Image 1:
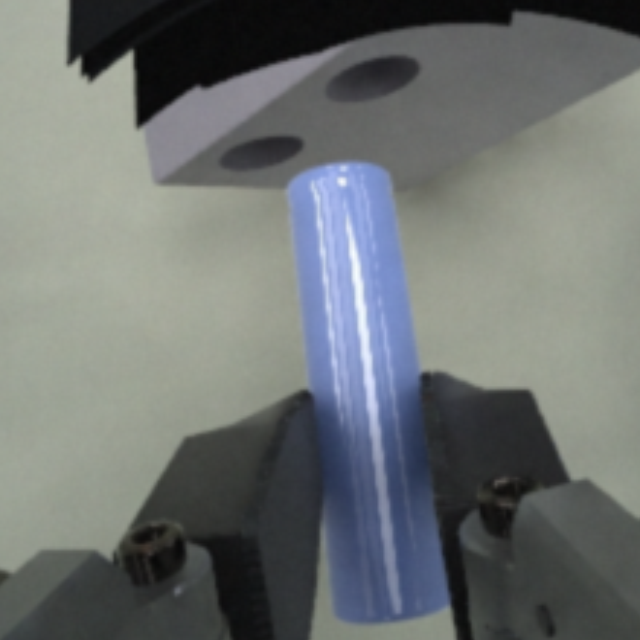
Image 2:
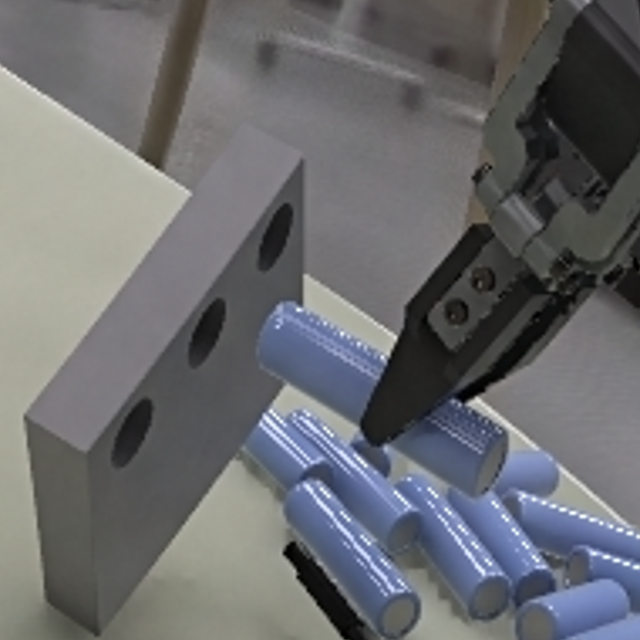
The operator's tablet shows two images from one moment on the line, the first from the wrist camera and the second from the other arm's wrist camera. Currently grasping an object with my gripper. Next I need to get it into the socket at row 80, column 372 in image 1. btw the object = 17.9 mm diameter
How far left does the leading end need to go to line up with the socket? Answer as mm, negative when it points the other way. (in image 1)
-11.1

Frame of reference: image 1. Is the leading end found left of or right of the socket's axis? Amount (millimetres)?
Left, 11.1 mm

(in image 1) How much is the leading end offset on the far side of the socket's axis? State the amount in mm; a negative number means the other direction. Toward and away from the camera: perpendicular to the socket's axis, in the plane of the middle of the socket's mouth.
-12.4

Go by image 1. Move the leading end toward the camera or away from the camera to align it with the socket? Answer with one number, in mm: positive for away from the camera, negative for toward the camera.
+12.4

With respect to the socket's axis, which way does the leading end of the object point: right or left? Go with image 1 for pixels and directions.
Right

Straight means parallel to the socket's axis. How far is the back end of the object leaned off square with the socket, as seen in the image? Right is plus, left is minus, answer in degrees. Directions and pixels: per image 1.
-7°

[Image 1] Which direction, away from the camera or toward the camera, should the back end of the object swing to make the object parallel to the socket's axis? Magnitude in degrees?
Away, 2°

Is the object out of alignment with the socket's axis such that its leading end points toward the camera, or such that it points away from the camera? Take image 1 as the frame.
Away
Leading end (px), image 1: (337, 178)
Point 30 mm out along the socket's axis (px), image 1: (415, 225)
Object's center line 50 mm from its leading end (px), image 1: (380, 495)
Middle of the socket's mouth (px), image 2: (207, 333)
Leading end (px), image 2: (275, 334)
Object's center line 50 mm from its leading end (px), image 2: (441, 434)
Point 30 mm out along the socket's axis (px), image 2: (304, 392)
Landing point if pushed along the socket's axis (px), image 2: (204, 292)
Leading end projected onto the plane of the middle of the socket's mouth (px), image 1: (309, 70)
